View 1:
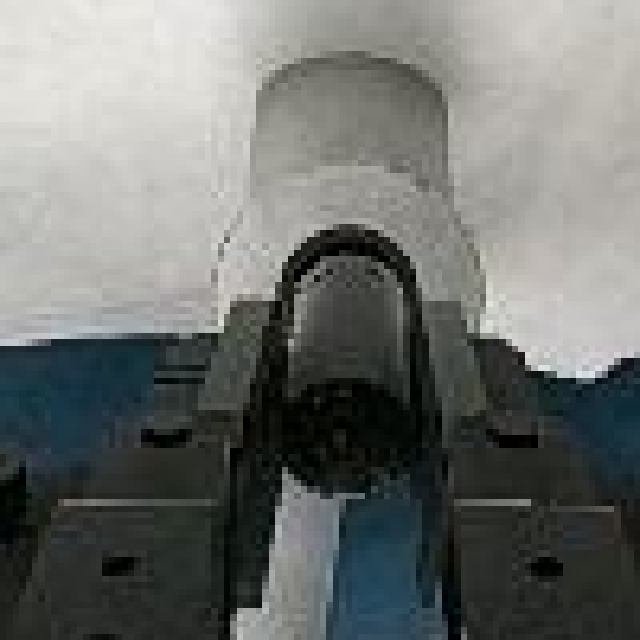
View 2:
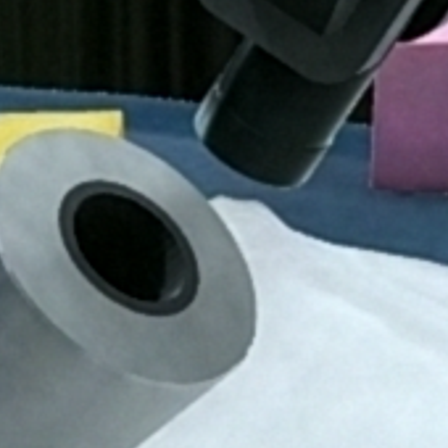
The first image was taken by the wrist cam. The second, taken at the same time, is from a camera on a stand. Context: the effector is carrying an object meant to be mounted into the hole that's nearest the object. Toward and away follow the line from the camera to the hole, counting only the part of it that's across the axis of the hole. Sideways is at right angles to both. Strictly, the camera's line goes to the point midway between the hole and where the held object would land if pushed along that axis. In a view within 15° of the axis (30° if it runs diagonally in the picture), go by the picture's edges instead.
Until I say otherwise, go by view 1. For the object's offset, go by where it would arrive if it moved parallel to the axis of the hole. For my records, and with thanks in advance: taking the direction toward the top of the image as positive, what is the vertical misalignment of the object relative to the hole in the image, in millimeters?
+2.5 mm
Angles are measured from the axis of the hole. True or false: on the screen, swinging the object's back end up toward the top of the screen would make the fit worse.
False
